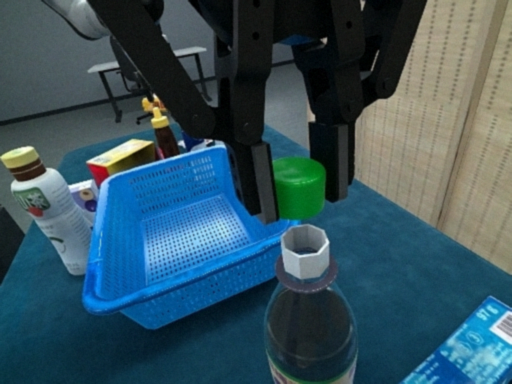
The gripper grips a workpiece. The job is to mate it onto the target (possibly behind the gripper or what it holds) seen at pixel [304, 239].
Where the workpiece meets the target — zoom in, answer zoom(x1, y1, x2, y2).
zoom(210, 150, 360, 300)
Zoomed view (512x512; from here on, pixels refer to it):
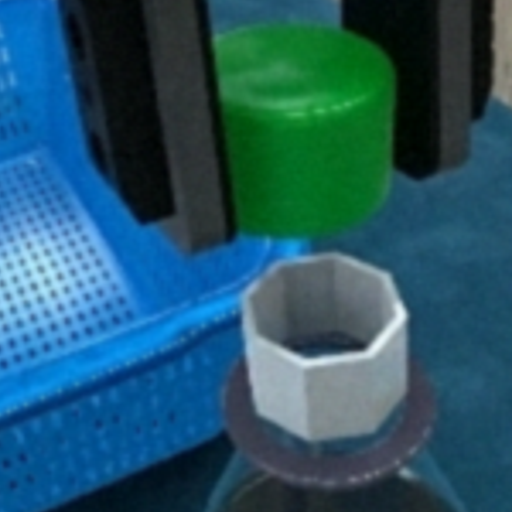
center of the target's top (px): (320, 305)
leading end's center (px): (284, 177)
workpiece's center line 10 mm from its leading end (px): (283, 119)
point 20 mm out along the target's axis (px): (314, 199)
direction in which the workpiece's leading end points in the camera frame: [0.08, 0.86, 0.51]
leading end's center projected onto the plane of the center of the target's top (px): (291, 266)
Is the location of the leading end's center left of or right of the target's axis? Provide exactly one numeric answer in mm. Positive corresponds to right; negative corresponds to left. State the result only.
-4.0
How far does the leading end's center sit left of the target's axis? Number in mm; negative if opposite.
+4.0
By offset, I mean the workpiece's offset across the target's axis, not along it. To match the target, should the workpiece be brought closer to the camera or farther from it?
Closer
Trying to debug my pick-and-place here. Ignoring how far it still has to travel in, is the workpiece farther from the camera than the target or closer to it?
Farther
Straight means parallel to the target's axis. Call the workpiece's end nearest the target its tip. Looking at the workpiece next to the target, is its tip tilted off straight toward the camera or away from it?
Its tip is tilted off toward the camera.
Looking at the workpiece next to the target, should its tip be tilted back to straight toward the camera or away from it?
Its tip should be tilted back away from the camera.
